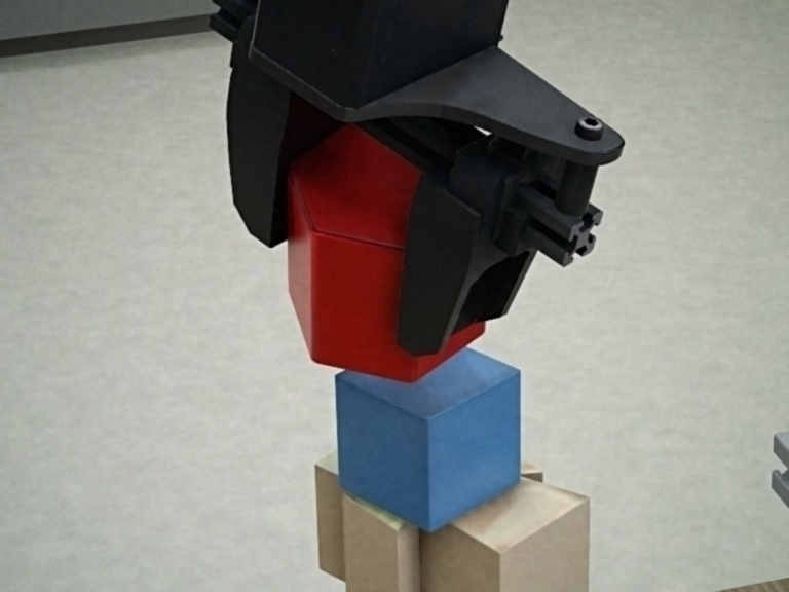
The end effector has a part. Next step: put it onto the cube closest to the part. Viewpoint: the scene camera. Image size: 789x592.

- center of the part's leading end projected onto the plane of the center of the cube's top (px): [388, 377]
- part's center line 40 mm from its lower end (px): [389, 180]
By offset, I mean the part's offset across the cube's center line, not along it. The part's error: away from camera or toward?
Toward the camera.
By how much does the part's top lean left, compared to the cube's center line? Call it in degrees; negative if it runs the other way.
-2.3
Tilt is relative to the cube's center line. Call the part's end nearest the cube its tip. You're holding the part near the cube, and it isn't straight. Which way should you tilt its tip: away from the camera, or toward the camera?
toward
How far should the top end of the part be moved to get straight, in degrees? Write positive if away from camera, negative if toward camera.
+19.5°
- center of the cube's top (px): [427, 371]
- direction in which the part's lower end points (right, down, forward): [-0.02, 0.69, 0.72]
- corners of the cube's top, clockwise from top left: [331, 374], [427, 327], [523, 369], [428, 419]
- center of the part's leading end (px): [386, 311]
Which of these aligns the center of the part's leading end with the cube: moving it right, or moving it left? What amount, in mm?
right, 8.9 mm
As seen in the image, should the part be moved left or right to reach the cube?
Right
